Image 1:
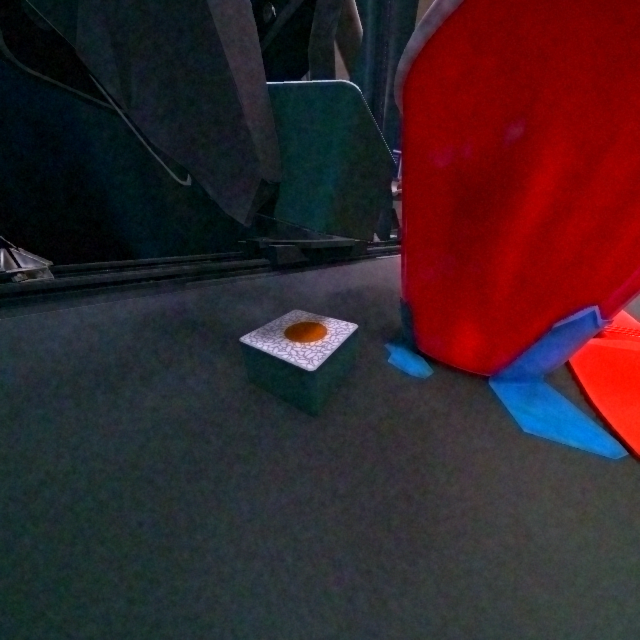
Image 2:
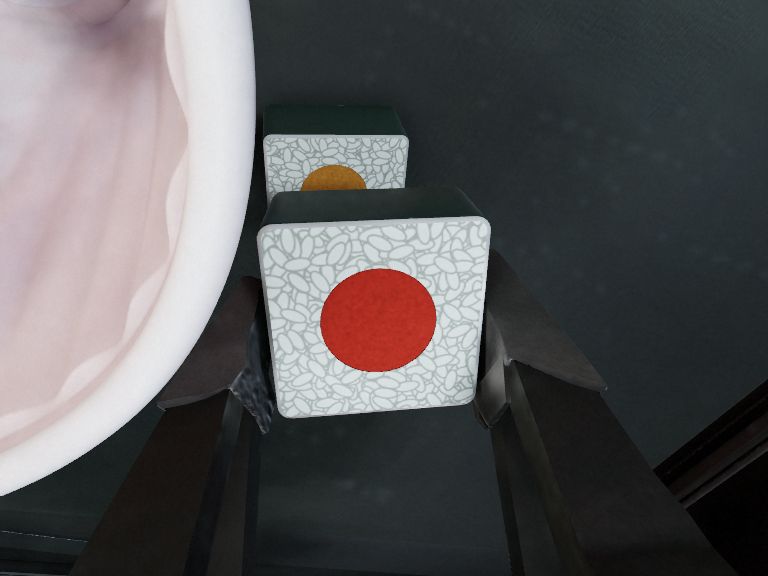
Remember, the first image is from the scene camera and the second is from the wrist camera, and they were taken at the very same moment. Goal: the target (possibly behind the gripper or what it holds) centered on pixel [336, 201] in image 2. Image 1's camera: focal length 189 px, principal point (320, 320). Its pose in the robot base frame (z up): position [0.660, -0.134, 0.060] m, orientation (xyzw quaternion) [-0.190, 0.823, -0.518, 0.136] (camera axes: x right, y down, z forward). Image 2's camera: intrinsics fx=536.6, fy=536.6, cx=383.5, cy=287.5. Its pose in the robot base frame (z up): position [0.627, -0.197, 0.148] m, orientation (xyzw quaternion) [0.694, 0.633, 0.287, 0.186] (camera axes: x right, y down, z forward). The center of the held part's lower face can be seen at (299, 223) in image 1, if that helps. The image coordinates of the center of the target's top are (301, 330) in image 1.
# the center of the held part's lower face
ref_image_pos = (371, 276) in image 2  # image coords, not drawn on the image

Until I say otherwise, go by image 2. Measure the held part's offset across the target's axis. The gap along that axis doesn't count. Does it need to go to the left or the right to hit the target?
left
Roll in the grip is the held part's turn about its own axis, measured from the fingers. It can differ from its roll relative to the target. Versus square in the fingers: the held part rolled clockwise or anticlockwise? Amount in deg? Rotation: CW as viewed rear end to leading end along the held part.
clockwise, 1°
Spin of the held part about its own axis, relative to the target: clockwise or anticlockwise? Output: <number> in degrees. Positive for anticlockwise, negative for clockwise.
3
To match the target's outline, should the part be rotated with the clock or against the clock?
with
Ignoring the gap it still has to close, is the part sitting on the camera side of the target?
Yes
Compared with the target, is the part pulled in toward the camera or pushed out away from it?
Pulled in
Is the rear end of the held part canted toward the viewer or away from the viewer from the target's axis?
toward
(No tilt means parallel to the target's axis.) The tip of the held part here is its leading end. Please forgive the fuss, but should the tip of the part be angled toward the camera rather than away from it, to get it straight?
Yes
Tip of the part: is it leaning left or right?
Right.
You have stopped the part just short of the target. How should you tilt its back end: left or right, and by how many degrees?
Right, 3°
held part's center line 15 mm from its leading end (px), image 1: (310, 162)
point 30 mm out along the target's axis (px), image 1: (295, 255)
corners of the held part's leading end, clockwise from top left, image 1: (200, 196), (290, 217), (372, 242), (320, 235)
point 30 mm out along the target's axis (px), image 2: (349, 268)
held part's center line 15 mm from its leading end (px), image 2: (374, 308)
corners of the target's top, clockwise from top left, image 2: (261, 135), (411, 135), (398, 256), (270, 261)
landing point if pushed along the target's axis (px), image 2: (349, 184)
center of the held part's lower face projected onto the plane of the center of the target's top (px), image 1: (307, 337)
